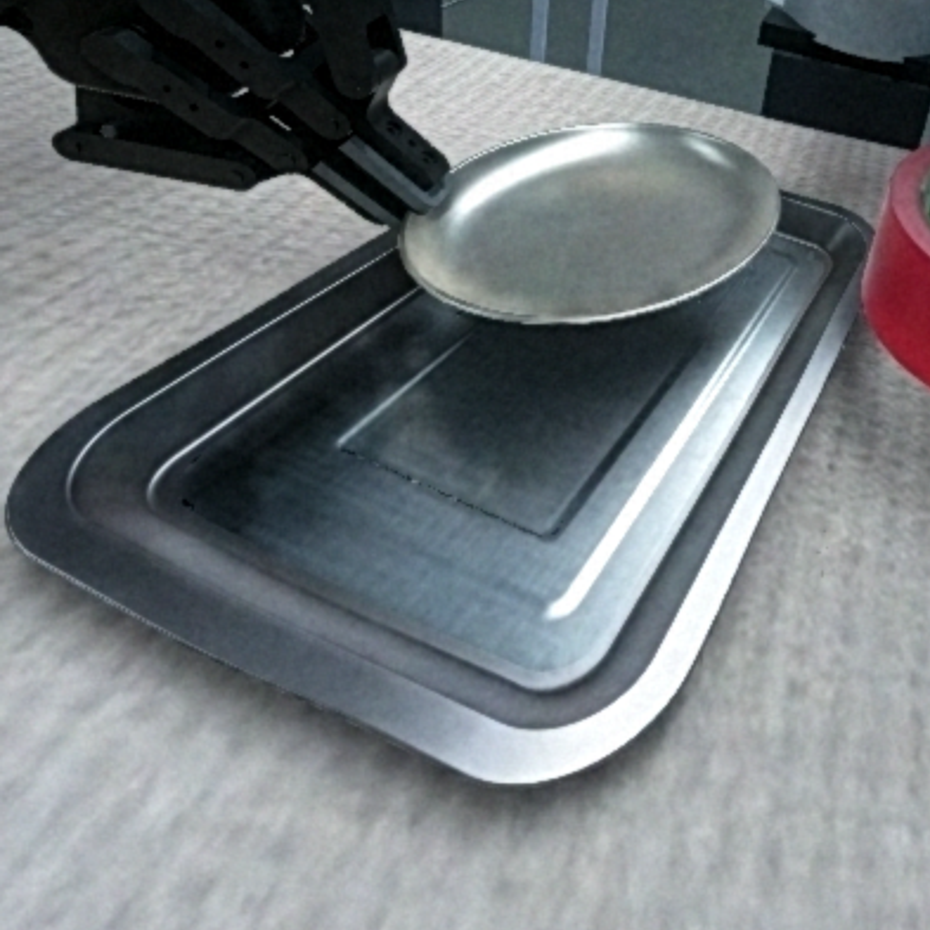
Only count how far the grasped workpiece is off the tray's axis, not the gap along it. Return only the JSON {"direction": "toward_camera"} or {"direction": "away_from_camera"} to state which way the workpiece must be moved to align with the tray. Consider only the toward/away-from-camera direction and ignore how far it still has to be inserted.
{"direction": "toward_camera"}
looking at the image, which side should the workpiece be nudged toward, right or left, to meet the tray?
left
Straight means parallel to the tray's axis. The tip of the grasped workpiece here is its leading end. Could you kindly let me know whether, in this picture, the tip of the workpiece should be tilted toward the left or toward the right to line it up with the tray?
The tip should be tilted toward the left.
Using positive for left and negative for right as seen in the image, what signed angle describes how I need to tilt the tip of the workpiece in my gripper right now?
7°
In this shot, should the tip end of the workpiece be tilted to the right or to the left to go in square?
It should be tilted to the left.
